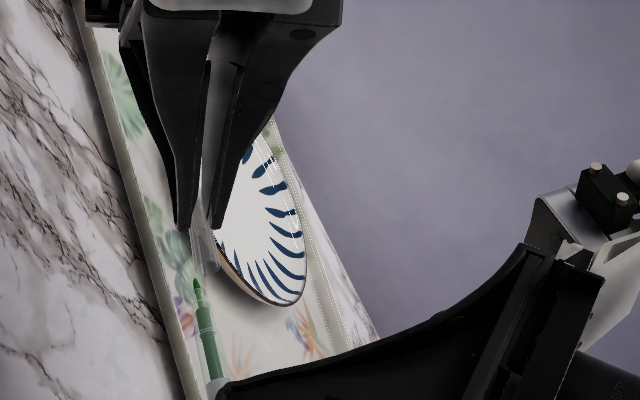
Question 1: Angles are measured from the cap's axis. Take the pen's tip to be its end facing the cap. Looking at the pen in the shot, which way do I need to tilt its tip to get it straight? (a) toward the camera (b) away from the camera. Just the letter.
a
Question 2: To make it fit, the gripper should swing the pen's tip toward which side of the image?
Right
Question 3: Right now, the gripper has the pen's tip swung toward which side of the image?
Left
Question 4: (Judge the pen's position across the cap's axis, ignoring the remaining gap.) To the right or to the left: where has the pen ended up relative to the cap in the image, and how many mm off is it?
To the left, 5.6 mm
